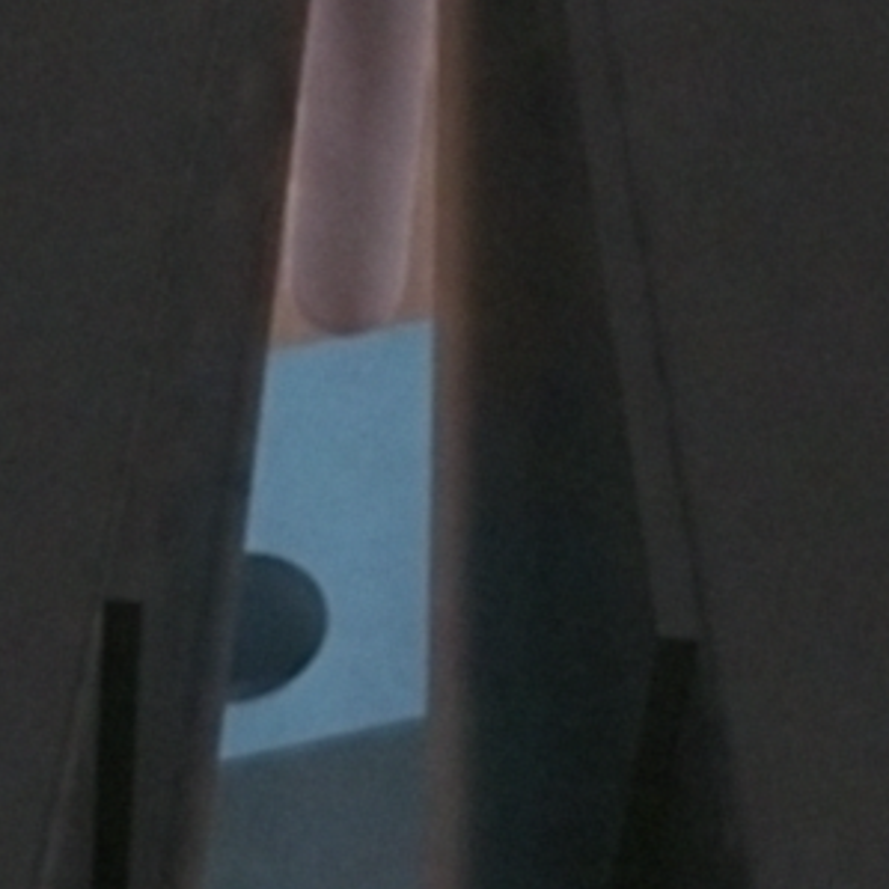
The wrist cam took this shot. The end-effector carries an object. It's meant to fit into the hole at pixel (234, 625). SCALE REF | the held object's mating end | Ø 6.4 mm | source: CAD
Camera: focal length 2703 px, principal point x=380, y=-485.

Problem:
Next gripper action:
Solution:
Swing the object's tail end 10 degrees left and 2 degrees away from the camera, pivoting on its leading end. Move the object 8.5 mm left and 6.3 mm away from the camera. Then guide it straight in.
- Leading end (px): x=340, y=322
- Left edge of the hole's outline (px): x=140, y=642
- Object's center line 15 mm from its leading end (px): x=360, y=102
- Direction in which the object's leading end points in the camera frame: [-0.08, 0.89, 0.44]
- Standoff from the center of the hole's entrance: 27.7 mm
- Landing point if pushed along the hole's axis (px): x=387, y=684
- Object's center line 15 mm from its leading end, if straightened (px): x=311, y=100
